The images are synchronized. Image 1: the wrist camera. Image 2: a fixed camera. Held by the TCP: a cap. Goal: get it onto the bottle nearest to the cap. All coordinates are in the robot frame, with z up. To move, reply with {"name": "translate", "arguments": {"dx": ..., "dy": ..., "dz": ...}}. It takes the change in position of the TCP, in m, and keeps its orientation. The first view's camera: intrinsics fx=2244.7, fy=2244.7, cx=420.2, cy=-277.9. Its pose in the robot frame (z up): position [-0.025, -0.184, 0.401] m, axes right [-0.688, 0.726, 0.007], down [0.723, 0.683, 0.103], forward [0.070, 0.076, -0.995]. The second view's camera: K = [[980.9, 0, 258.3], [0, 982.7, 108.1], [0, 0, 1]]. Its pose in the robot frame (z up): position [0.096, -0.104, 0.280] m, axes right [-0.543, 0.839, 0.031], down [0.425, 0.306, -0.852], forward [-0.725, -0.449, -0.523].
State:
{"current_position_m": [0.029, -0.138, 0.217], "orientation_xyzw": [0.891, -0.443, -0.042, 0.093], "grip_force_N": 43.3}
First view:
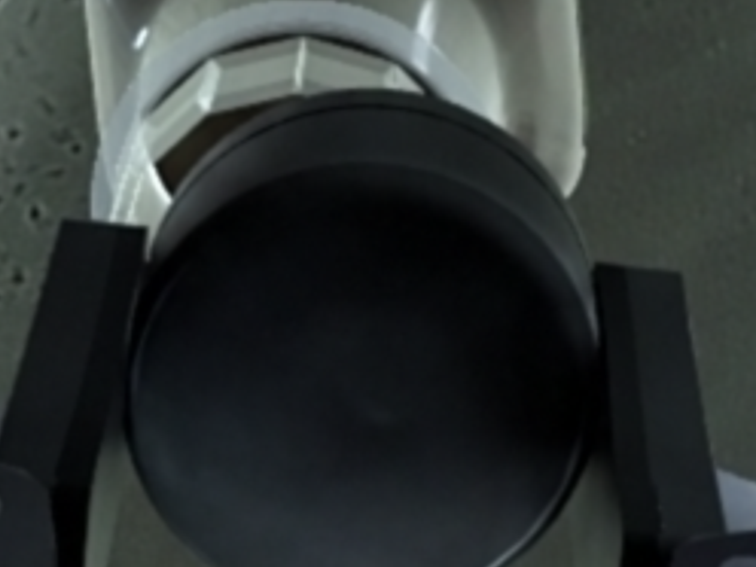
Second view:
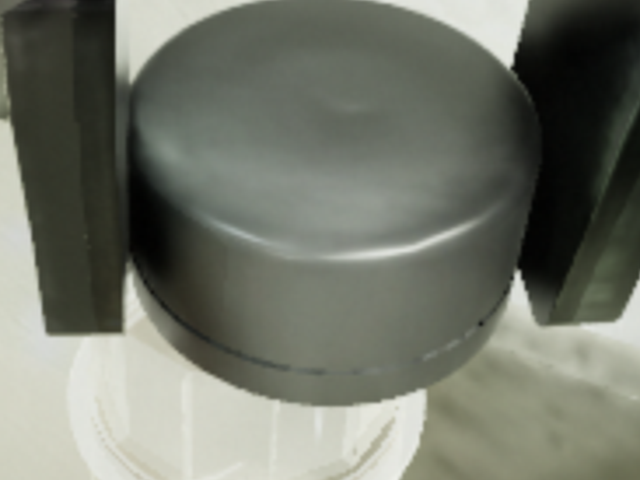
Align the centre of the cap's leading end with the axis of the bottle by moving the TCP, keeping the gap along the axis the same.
{"name": "translate", "arguments": {"dx": 0.003, "dy": -0.006, "dz": 0.000}}

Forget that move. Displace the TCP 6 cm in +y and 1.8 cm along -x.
{"name": "translate", "arguments": {"dx": -0.018, "dy": 0.060, "dz": 0.000}}
